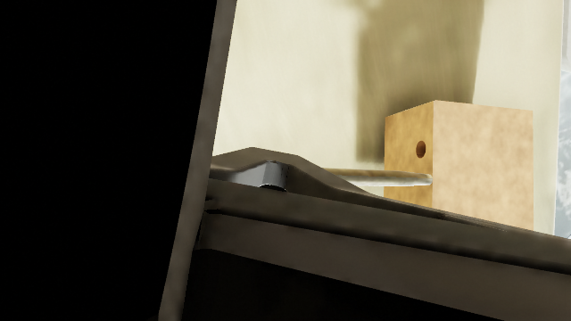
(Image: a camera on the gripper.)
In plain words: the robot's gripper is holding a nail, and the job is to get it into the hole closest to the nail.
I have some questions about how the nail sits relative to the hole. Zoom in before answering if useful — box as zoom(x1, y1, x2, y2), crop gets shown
zoom(330, 120, 480, 270)
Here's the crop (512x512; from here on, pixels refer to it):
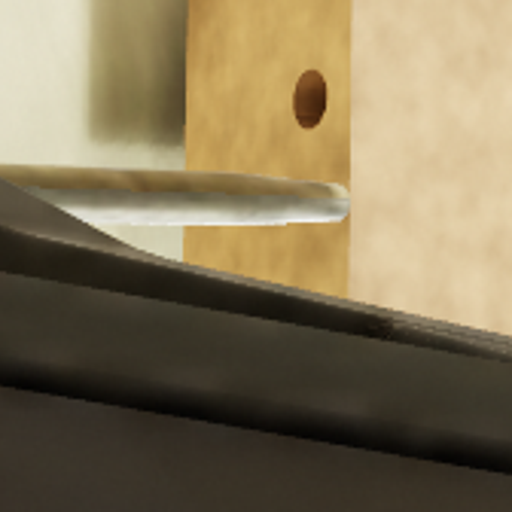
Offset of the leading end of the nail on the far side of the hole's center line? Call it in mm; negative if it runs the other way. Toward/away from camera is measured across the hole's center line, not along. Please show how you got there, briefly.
Leading end at (337, 202), hole at (309, 99)
Gap along the axis ≈ 0.7 mm
Pushed straight in, it lands at (344, 202)
Its miss has a component of 41.9 px nearer to the camera
Scale that way ≈ 6.19 px/mm
Offset = 41.9 / 6.19 = 6.8 mm
Answer: -6.8
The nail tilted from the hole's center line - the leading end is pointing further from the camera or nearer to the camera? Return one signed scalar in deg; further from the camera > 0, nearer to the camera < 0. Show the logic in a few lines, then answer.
If it were straight, the nail would be seen about 57° from end-on
It's seen about 46° from end-on
Its tail end leans 57 - 46 = 11° nearer to the camera, so its leading end points further from the camera
Answer: 11
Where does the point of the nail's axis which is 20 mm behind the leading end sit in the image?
(155, 196)
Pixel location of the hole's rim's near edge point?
(327, 99)
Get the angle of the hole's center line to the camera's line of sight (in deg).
58
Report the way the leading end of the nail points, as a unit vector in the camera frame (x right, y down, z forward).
[0.90, 0.04, 0.42]
